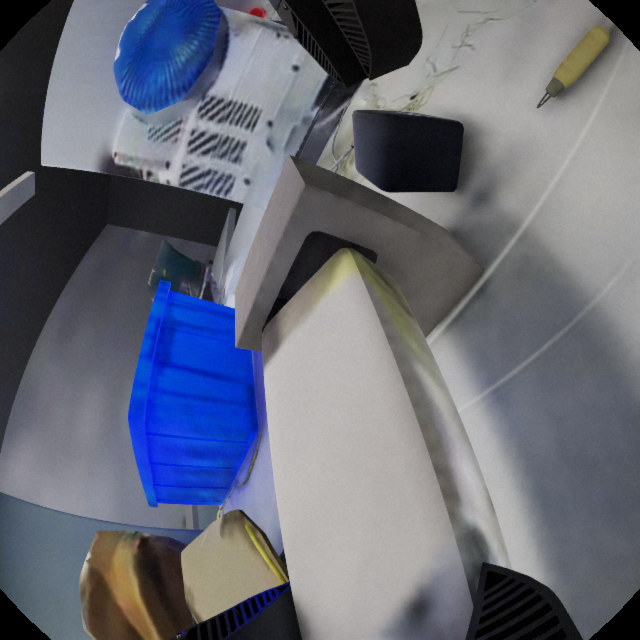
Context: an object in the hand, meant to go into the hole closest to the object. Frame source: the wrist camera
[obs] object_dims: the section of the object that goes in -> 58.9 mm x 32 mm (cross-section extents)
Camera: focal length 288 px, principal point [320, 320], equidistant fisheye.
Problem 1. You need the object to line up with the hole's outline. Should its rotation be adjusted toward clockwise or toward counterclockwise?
It should be adjusted toward counterclockwise.
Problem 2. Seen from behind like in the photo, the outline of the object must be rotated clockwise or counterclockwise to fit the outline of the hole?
counterclockwise
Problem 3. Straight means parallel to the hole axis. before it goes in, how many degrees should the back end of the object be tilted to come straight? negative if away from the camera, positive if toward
+2°
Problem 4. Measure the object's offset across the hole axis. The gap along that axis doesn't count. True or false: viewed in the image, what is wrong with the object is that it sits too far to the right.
True
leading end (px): [324, 301]
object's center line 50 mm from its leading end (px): [352, 407]
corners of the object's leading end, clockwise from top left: [341, 243], [390, 277], [312, 344], [262, 325]
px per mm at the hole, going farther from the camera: 1.7
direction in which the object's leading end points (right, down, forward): [-0.17, -0.74, 0.65]
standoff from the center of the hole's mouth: 4.0 mm
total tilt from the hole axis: 3°
